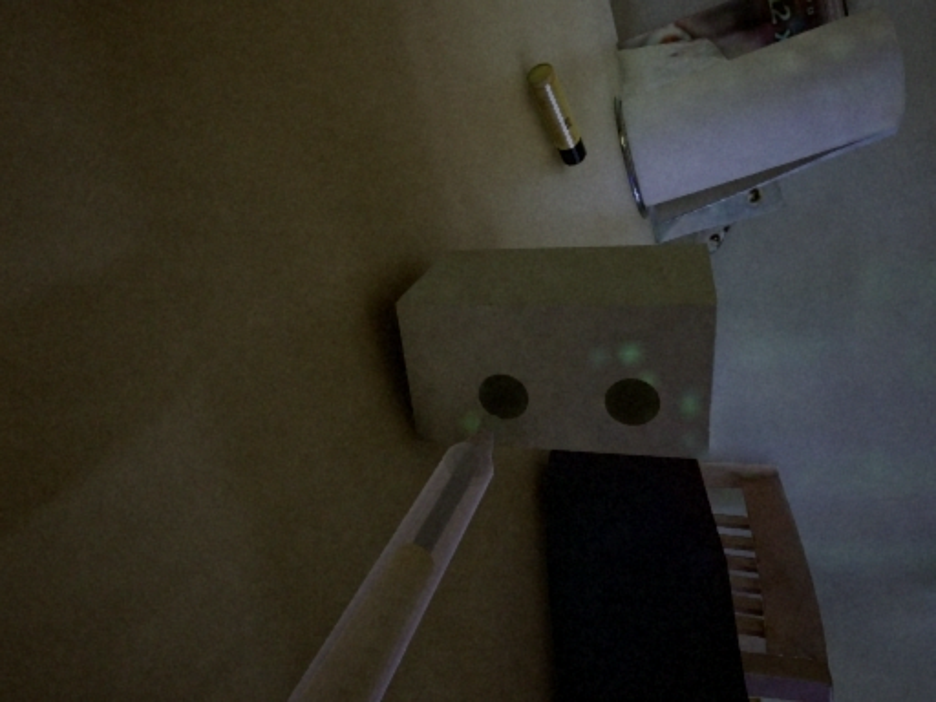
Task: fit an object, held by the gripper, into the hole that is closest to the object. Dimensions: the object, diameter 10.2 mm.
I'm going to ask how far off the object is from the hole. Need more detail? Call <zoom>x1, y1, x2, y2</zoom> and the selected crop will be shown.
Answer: <zoom>380, 320, 580, 520</zoom>
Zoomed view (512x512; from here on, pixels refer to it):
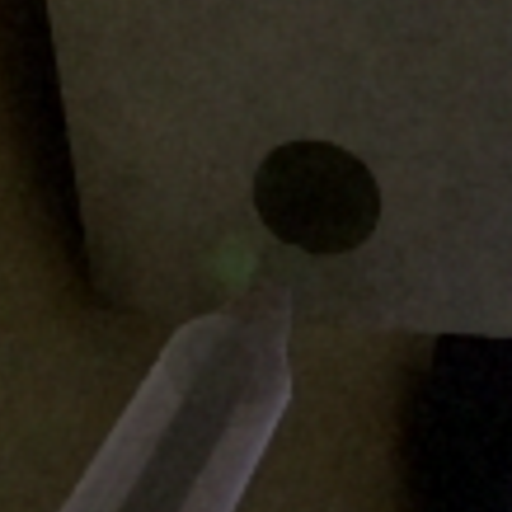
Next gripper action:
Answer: Tilt the object's back end 3.2° right, pivoting on its leading end. Then guide it straight in.
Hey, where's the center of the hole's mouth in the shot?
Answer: (316, 198)
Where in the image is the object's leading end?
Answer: (286, 268)
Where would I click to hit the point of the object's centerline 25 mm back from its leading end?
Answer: (189, 439)
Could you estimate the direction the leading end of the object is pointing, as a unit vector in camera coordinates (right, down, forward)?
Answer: [0.31, -0.40, 0.86]
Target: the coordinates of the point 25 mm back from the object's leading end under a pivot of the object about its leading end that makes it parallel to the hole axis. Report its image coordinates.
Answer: (205, 451)
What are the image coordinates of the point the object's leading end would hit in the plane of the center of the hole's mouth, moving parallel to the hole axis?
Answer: (319, 194)
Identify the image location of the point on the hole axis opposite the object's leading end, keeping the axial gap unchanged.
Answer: (283, 272)
